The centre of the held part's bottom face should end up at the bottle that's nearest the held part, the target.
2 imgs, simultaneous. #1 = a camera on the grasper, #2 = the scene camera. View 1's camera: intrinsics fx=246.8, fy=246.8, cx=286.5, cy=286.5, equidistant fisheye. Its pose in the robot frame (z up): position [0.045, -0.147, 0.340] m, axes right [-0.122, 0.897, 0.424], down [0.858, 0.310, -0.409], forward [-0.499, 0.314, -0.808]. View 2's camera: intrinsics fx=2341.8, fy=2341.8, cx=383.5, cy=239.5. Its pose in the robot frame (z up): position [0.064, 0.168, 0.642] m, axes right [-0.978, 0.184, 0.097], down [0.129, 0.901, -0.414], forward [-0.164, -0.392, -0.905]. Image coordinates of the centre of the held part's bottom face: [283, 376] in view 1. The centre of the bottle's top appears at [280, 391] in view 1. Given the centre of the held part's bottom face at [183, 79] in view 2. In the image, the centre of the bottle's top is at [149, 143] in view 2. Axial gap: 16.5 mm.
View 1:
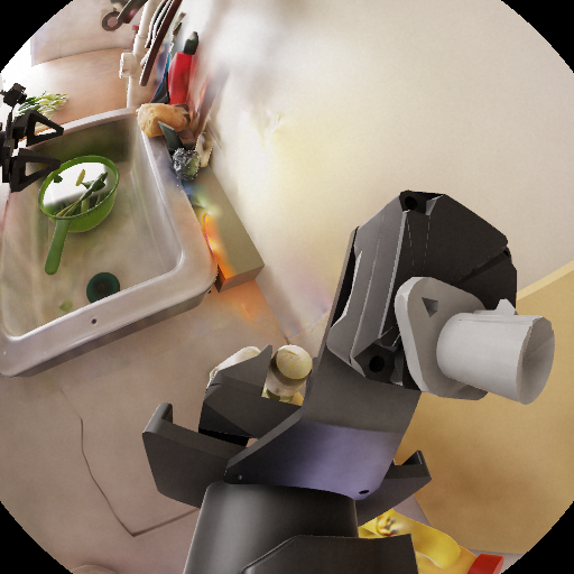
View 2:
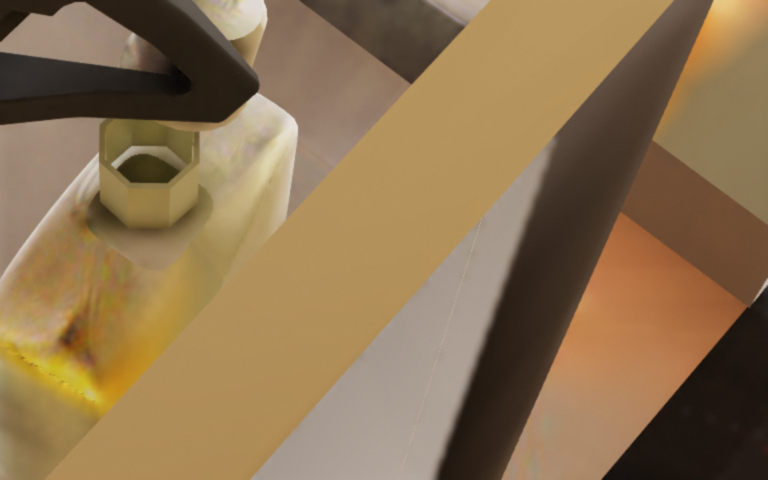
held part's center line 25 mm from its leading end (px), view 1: [293, 362]
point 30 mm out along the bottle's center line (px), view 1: [299, 389]
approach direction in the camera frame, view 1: [-0.42, 0.41, 0.81]
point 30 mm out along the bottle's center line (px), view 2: [150, 81]
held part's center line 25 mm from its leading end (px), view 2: [209, 4]
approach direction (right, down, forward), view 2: [-0.10, 0.41, 0.91]
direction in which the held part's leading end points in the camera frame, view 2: [-0.29, 0.59, 0.75]
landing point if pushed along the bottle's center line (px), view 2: [182, 113]
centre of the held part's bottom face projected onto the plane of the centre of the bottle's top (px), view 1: [274, 378]
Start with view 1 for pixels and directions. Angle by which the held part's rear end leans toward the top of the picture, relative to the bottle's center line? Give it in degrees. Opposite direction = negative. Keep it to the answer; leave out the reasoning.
+16
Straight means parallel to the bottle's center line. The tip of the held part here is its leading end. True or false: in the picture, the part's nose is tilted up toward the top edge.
False
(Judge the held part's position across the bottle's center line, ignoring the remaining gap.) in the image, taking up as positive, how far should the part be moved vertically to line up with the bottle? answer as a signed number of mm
-10.2 mm
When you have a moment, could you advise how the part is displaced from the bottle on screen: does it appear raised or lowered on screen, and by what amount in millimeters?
Raised, 10.2 mm
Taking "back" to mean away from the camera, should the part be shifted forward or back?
back
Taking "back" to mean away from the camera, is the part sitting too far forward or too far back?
too far forward
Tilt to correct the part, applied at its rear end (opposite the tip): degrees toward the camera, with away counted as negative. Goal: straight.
-6°
